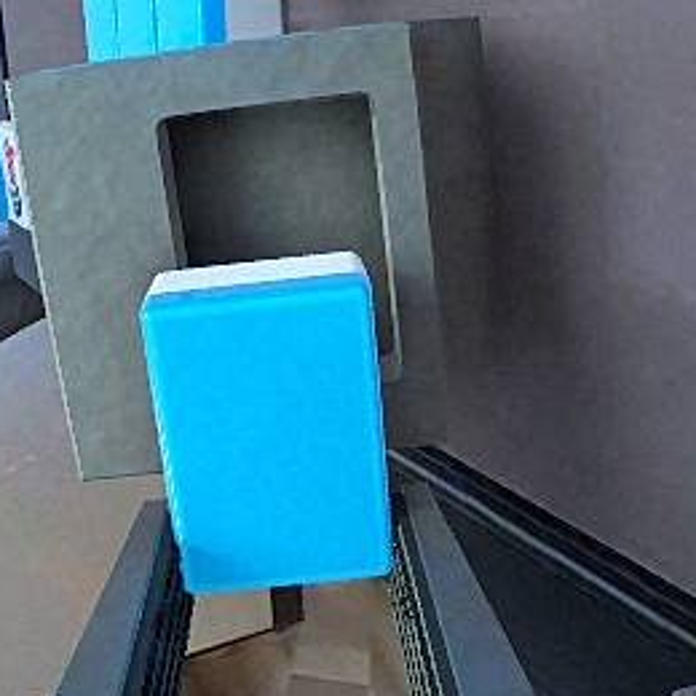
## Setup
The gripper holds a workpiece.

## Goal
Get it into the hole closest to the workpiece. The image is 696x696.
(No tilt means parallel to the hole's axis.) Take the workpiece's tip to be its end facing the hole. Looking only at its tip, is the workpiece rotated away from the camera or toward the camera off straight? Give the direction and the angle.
Away from the camera, 2°
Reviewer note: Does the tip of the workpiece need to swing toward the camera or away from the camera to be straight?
The tip needs to swing 2° toward the camera.
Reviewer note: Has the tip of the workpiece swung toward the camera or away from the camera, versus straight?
The tip has swung 2° away from the camera.
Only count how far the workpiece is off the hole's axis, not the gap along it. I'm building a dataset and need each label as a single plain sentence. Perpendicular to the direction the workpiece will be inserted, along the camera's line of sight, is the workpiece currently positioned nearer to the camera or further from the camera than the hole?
It is positioned further from the camera.
